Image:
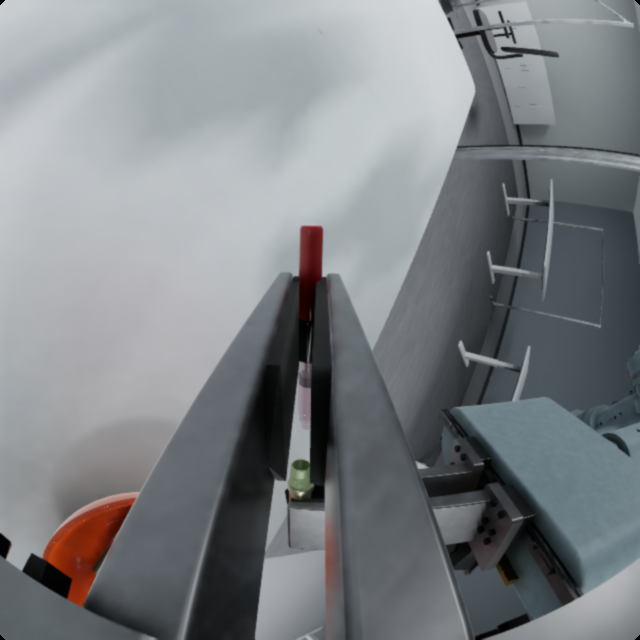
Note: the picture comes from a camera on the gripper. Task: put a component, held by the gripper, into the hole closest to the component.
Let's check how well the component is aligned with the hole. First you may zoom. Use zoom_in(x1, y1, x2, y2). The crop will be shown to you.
zoom_in(200, 330, 400, 530)
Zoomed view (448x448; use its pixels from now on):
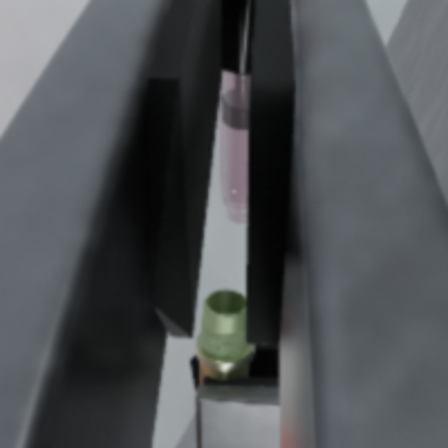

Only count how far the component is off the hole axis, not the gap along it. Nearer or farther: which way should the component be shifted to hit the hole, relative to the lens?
Farther

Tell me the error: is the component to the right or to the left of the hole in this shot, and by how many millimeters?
To the right, 2.2 millimeters

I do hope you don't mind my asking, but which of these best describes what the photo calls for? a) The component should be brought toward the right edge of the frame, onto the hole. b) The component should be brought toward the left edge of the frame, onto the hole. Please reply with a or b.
b

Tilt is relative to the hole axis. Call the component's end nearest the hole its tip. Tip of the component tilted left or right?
Right

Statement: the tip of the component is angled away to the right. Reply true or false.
true

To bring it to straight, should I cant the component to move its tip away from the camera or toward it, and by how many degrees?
Tip toward the camera, 11.4°

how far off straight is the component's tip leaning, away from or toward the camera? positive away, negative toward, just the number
+11.4°

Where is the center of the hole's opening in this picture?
(226, 302)

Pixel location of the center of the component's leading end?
(242, 212)

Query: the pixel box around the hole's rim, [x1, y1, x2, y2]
[206, 290, 245, 314]

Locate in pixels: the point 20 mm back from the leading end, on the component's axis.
(243, 115)

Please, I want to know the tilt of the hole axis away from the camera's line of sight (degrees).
51.1

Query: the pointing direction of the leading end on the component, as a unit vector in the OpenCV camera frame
[-0.03, 0.92, 0.40]

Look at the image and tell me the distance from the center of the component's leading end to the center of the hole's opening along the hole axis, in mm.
20.7

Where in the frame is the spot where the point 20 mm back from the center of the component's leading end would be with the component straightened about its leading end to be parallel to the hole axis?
(247, 103)

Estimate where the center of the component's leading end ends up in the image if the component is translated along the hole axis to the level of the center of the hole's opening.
(238, 307)
